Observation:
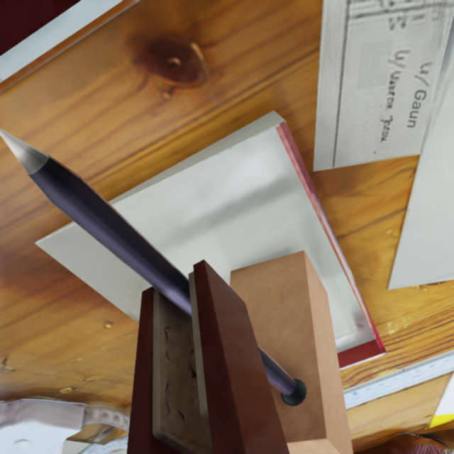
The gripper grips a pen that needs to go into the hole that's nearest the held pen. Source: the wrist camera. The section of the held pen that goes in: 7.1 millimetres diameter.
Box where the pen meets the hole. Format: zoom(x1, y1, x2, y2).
zoom(220, 330, 320, 430)
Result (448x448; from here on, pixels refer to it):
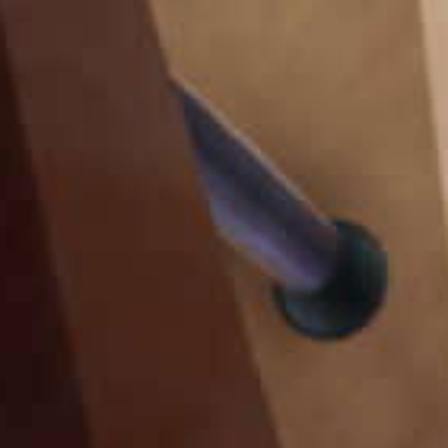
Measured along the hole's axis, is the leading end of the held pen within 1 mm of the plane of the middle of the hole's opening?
Yes
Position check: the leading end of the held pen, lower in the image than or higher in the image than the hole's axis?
Higher
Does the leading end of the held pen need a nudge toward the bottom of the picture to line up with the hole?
Yes
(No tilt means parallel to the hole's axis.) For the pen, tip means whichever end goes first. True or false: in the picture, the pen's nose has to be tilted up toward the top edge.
False
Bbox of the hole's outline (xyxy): [281, 228, 380, 332]
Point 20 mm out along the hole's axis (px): (242, 177)
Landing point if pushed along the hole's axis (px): (313, 260)
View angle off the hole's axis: 29°
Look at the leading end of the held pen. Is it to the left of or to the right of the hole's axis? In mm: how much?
1.3 mm left
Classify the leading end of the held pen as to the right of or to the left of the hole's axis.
Left
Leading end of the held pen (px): (311, 257)
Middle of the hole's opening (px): (330, 279)
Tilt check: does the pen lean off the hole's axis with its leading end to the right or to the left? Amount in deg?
3° right
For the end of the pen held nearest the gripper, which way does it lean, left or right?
left
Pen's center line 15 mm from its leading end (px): (237, 192)
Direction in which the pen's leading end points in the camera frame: [0.50, 0.61, 0.62]
